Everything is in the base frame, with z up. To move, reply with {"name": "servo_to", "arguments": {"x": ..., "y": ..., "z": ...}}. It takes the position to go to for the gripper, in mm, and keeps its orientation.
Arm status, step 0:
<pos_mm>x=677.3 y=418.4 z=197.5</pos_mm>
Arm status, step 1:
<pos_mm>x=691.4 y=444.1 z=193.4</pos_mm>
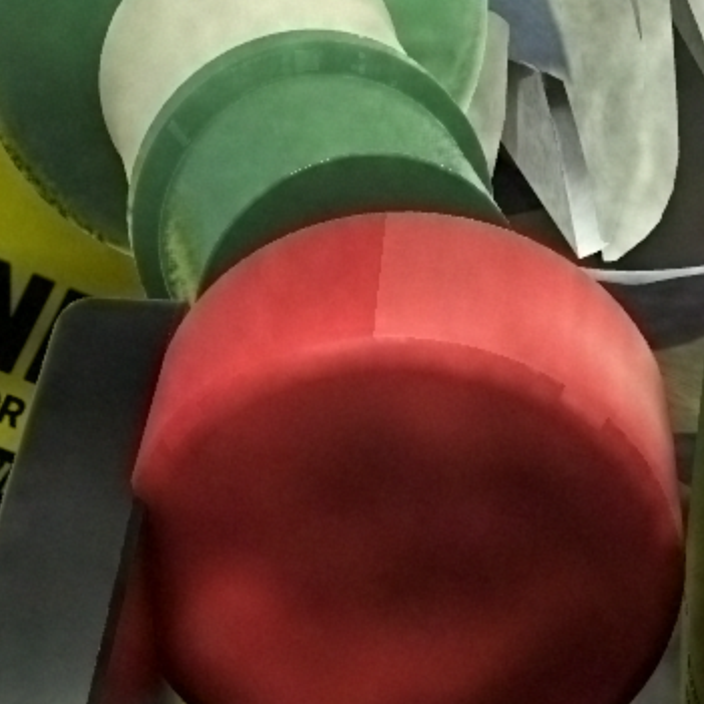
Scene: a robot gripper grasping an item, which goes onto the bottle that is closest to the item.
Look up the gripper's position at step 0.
x=677.3 y=418.4 z=197.5
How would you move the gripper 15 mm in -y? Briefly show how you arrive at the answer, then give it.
Now at x=691.4 y=444.1 z=193.4
Move by x=0.0 y=-15.0 z=0.0
x: 691.4 + 0.0 = 691.4
y: 444.1 - 15.0 = 429.1
z: 193.4 + 0.0 = 193.4
Answer: {"name": "servo_to", "arguments": {"x": 691.4, "y": 429.1, "z": 193.4}}
